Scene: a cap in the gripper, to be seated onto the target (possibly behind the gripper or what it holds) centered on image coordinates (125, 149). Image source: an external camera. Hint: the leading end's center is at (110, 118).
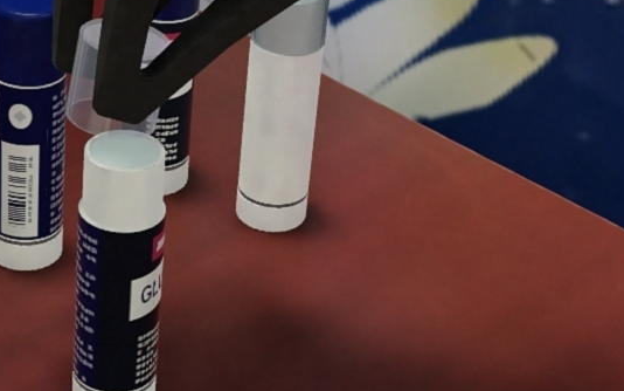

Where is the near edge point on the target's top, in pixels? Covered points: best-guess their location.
(124, 170)
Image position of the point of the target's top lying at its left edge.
(84, 147)
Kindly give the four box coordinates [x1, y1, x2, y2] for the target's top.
[84, 129, 165, 170]
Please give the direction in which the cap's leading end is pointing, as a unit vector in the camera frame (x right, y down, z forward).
[-0.23, 0.86, 0.45]
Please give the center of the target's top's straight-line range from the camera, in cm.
52.9 cm
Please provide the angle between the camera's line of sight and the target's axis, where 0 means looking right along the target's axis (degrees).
59
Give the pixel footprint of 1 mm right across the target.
3.6
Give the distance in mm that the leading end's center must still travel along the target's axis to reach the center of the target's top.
10.5 mm
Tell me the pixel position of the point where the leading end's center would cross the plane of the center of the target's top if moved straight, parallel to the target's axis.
(109, 151)
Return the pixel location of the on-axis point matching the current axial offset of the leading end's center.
(126, 116)
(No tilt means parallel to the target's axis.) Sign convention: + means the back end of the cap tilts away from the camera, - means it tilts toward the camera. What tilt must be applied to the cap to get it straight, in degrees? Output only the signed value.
-4
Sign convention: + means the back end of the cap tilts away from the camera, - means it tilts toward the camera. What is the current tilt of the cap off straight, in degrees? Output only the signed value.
+4
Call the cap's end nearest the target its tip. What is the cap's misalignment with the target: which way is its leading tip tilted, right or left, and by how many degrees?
Left, 8 degrees
